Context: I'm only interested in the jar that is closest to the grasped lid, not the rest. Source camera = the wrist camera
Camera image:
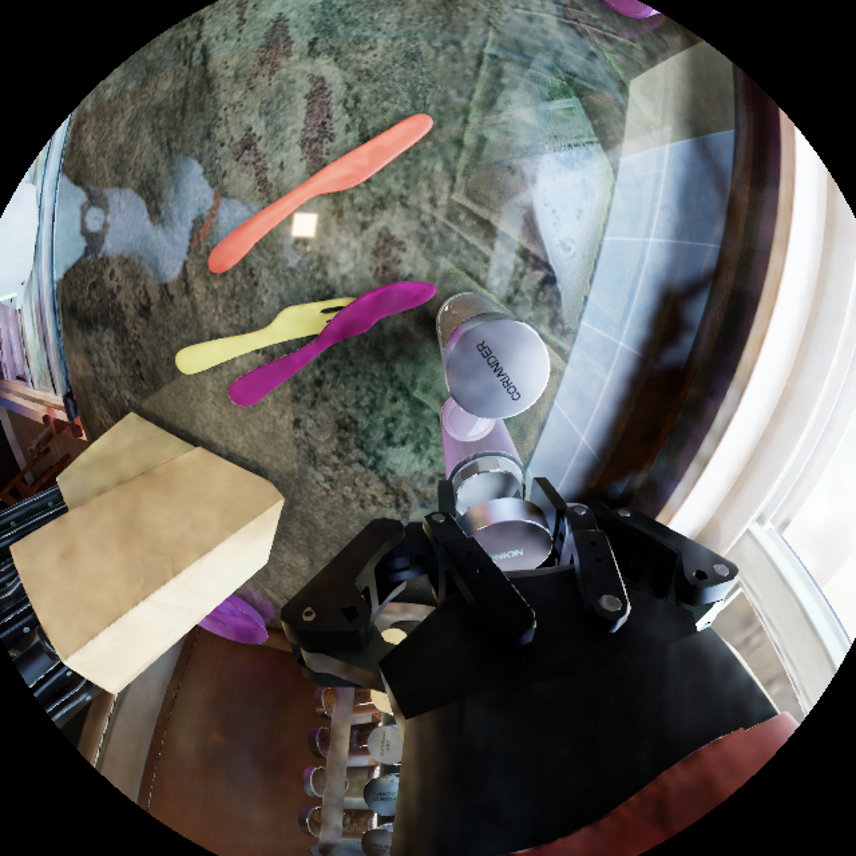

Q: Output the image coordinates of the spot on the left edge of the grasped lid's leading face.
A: (452, 543)

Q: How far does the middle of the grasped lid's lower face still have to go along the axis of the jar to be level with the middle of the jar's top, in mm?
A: 25.8 mm

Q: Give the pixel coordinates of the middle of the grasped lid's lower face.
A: (499, 532)

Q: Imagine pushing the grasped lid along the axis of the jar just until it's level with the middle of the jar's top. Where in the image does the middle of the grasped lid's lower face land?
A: (490, 495)

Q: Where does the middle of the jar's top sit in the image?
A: (490, 498)

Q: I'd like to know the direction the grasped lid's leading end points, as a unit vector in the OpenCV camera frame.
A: [0.00, -0.51, 0.86]

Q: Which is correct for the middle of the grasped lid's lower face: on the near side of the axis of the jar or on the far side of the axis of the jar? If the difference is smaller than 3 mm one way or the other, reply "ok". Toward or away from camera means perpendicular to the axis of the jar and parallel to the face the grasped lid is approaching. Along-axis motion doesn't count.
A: ok

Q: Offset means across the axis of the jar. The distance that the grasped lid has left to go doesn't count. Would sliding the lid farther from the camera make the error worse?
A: No
